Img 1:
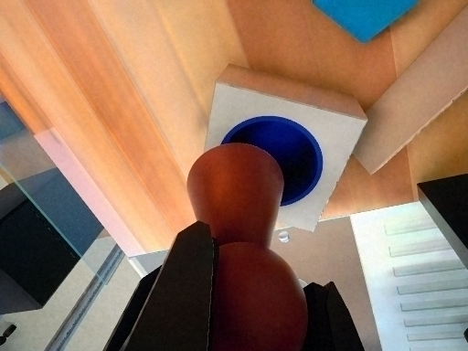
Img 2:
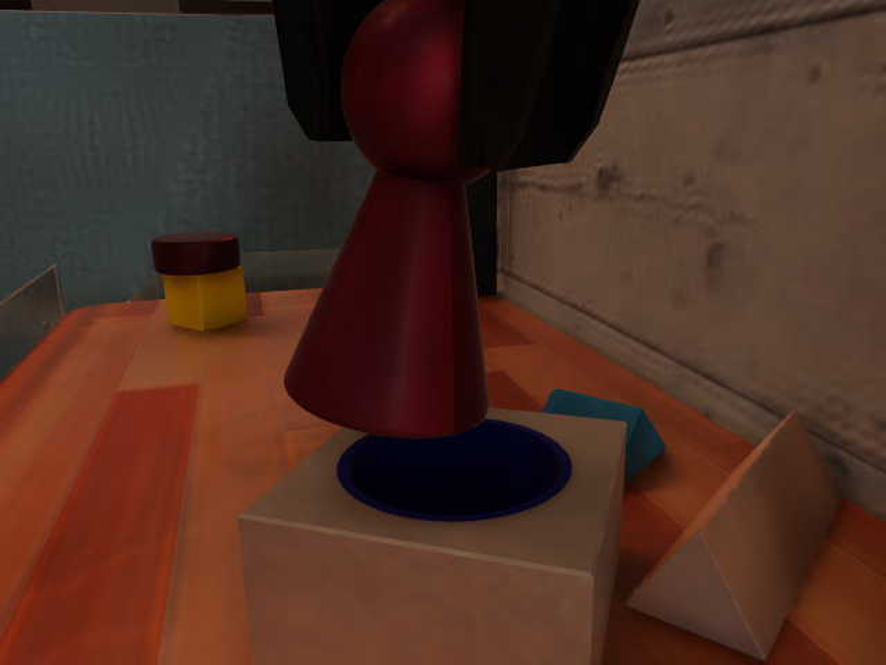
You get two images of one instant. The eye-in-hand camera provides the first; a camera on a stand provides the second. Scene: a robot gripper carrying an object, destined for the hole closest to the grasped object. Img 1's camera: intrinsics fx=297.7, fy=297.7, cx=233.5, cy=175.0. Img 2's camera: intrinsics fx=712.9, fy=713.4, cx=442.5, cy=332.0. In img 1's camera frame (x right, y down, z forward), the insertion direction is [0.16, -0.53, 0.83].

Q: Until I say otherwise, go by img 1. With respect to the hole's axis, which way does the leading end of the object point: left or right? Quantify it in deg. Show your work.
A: Leading end at (235, 185)
50 mm back along its center line: (241, 290)
If it were straight, that would be at (206, 289)
The difference has a component of 34.7 px right
At about 3.78 px/mm, that's 34.7 / 3.78 = 9.2 mm
Its rear end leans asin(9.2 / 50) = 11° that way, so its leading end points left
Final answer: left, 11 degrees
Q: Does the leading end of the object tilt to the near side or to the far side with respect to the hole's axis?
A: far side
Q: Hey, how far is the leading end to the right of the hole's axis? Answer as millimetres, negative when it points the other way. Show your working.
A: Leading end at (235, 185), hole at (268, 165)
Gap along the axis ≈ 14.2 mm
Pushed straight in, it lands at (240, 167)
Its miss has a component of 27.4 px left
Scale that way ≈ 2.27 px/mm
Offset = 27.4 / 2.27 = 12.1 mm
Final answer: -12.1
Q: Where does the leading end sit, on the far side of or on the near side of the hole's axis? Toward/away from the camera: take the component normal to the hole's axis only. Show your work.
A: Img 1: leading end at (235, 185), hole at (268, 165)
Img 2: leading end at (386, 395), hole at (454, 461)
Let g be the gap along the axis, d the offset away from img 1's camera, and s the offset to the right in img 1
s ≈ -12.1 mm
In img 1 it looks 9.4 mm out along the axis: 0.5 g + 0.86 d + 0.08 s = 9.4
In img 2 it looks 12.4 mm out along the axis: 0.9 g - 0.42 d - 0.1 s = 12.4
Solving: g = 14.2 mm, d = 3.8 mm
Final answer: far side
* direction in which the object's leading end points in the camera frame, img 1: [-0.03, -0.53, 0.85]
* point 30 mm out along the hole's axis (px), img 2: (451, 312)
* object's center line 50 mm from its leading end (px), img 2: (430, 126)
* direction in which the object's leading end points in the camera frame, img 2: [-0.17, 0.95, 0.27]
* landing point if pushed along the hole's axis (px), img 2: (389, 463)
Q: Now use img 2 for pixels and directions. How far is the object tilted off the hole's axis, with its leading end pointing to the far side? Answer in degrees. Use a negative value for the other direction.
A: +1
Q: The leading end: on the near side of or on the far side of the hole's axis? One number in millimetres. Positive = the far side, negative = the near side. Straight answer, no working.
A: -0.1
